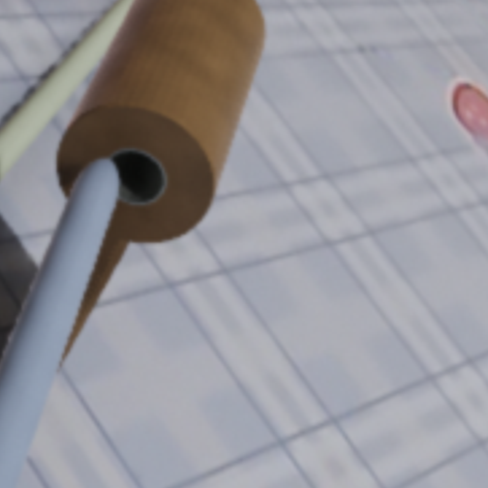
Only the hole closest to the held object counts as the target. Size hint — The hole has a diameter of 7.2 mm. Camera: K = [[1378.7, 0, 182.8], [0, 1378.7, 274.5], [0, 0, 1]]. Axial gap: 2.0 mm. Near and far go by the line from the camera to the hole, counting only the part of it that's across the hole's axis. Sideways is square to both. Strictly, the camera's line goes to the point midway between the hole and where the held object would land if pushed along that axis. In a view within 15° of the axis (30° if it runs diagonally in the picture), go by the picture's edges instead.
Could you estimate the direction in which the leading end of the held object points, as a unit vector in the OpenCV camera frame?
[0.16, -0.60, 0.78]
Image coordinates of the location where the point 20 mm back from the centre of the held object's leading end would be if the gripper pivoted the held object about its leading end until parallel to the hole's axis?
[61, 260]
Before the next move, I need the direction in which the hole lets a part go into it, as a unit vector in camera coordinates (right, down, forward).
[0.20, -0.59, 0.78]
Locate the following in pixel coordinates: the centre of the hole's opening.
[134, 177]
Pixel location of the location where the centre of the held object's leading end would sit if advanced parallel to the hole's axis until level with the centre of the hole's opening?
[110, 154]
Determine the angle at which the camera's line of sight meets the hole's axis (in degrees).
35
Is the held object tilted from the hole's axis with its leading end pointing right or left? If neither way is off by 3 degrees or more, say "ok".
ok
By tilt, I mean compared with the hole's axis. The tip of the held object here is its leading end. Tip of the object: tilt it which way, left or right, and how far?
2° to the right
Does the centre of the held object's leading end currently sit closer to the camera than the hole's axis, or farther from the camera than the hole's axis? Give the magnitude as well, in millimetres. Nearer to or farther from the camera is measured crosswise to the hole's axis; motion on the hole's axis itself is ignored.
1.7 mm closer
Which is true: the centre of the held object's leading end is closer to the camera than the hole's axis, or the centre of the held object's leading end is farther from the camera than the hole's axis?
closer
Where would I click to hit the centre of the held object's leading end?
[106, 163]
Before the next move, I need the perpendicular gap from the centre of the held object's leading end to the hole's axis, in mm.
4.1
